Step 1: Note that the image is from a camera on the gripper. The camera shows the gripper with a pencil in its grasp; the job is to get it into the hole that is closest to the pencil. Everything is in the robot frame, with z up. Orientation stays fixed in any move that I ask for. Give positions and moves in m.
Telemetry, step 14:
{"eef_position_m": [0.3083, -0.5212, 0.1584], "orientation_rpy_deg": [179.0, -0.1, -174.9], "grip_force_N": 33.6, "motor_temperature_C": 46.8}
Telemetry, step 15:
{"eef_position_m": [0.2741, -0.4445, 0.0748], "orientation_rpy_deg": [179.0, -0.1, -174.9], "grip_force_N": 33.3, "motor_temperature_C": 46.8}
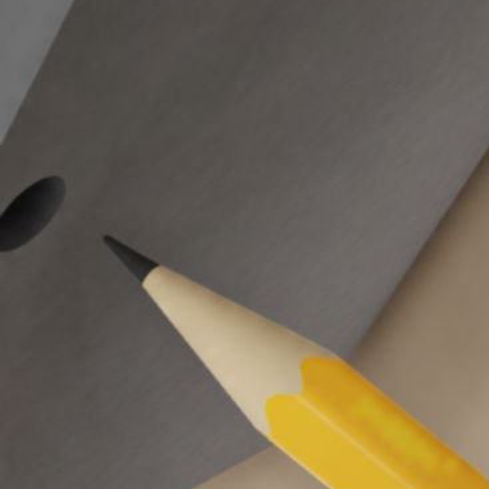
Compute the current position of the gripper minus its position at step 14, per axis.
[-0.0342, 0.0767, -0.0836]
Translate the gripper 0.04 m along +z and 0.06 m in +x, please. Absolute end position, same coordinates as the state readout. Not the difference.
[0.3341, -0.4445, 0.1148]
